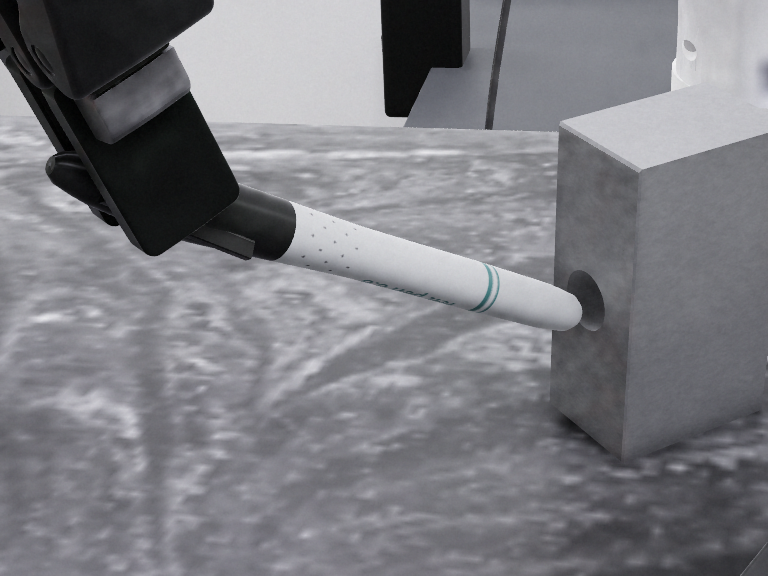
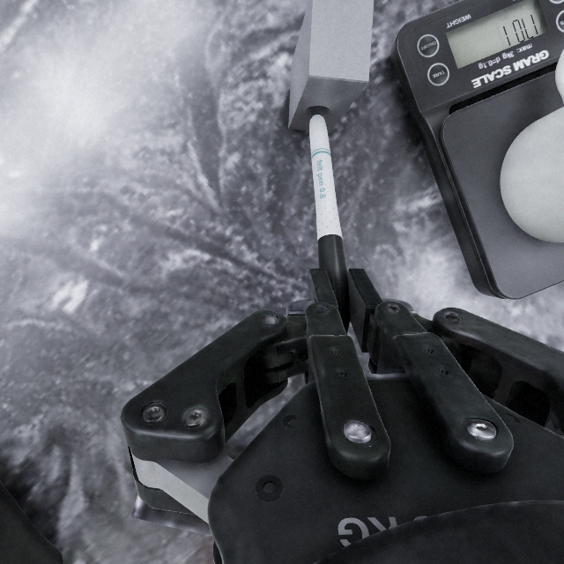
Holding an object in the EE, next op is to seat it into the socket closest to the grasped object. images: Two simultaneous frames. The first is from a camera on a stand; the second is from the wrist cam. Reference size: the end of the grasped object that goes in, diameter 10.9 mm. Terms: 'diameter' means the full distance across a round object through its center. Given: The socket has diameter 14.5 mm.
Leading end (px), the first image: x=573, y=314
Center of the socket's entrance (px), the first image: x=585, y=300
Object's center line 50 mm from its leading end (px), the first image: x=414, y=268
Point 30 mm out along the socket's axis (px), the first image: x=476, y=336
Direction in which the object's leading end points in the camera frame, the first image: [0.75, 0.21, 0.63]
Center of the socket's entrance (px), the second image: x=318, y=110
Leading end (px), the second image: x=316, y=118
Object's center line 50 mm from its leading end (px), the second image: x=324, y=183
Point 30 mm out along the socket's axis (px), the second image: x=315, y=162
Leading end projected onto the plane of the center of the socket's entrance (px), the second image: x=317, y=112
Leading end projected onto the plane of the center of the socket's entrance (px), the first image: x=585, y=310

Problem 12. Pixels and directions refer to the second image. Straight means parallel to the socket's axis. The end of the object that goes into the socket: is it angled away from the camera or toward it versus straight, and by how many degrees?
Away from the camera, 30.1°

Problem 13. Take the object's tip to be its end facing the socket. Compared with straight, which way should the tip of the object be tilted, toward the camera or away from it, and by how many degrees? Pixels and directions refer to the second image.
Toward the camera, 30.1°

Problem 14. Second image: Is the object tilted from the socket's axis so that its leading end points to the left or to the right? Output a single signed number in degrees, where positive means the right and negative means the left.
-6.6

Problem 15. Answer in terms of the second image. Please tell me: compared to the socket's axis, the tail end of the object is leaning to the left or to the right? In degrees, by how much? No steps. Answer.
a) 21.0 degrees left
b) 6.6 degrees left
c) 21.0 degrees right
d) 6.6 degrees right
d

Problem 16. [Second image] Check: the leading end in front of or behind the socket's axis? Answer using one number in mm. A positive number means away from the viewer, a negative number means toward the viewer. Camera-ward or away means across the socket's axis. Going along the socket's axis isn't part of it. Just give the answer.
2.7

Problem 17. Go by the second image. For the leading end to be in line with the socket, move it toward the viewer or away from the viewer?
Toward

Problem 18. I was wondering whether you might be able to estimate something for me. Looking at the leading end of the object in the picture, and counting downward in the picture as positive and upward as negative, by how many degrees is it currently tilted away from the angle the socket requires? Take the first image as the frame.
+23.5°

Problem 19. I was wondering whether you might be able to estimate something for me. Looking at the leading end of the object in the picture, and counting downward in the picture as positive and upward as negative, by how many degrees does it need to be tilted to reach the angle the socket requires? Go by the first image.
-23.5°
